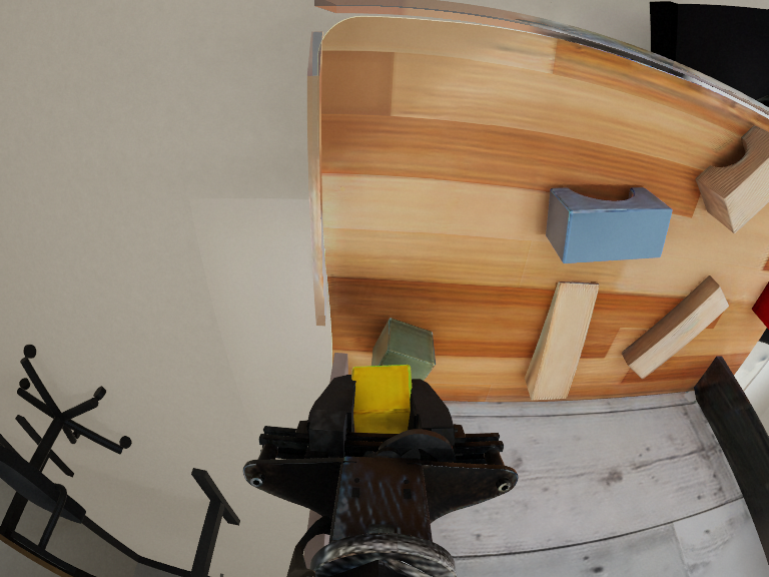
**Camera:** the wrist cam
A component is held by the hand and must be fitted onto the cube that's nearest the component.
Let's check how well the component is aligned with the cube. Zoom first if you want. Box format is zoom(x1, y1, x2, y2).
zoom(280, 250, 480, 450)
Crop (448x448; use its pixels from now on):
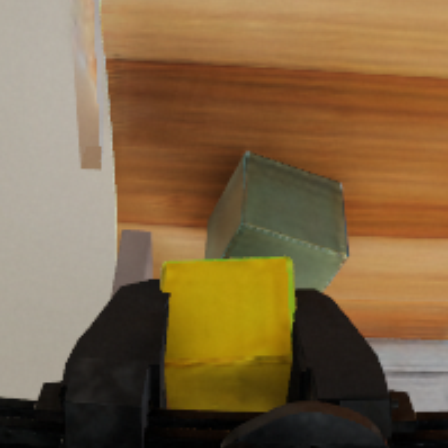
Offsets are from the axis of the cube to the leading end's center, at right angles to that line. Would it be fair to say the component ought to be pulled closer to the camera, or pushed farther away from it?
pushed
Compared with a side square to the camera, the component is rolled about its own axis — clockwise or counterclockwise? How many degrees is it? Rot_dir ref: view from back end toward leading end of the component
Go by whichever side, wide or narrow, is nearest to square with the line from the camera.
counterclockwise, 4°
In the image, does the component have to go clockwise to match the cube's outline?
Yes.
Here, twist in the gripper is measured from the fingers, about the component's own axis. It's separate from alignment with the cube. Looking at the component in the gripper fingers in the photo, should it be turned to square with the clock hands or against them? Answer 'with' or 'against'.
with
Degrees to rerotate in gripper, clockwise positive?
+6°
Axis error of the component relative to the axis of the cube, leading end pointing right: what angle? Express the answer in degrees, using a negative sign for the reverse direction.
-1
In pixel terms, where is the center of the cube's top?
[273, 277]
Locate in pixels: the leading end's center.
[231, 298]
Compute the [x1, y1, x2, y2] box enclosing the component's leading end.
[160, 253, 294, 338]
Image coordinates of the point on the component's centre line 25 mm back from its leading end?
[230, 387]
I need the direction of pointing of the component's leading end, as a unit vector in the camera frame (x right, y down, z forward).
[0.01, -0.59, 0.81]
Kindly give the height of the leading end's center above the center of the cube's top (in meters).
0.022 m
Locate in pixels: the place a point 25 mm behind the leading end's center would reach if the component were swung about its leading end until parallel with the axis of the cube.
[227, 386]
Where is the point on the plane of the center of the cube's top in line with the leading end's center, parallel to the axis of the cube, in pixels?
[233, 232]
